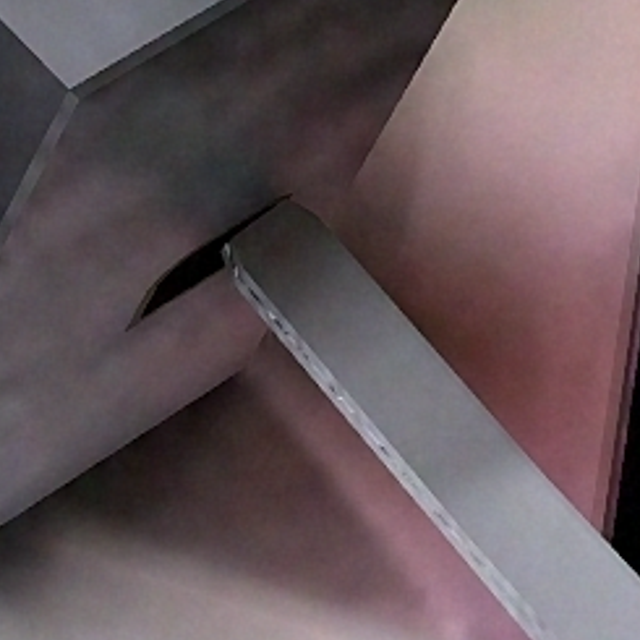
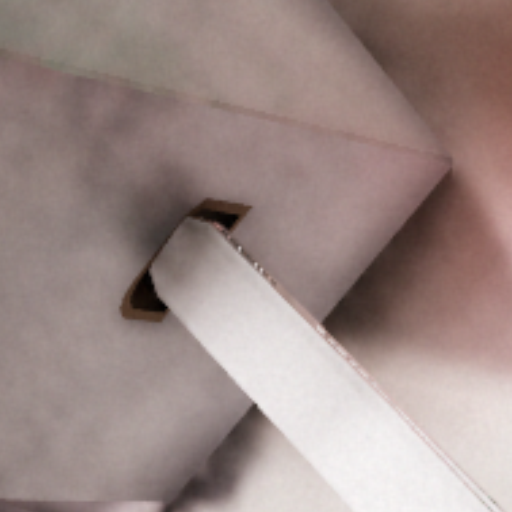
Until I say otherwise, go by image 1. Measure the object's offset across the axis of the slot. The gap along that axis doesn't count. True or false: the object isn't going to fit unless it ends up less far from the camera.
False
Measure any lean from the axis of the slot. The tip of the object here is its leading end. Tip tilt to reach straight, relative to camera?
9° away from the camera.
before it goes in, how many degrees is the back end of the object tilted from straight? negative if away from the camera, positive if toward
-9°
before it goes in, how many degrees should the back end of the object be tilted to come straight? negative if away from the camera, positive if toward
+9°
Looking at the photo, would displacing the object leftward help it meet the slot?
Yes
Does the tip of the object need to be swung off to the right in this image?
No.
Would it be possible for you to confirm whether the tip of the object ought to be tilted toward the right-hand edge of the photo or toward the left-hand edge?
It ought to be tilted toward the left-hand edge.
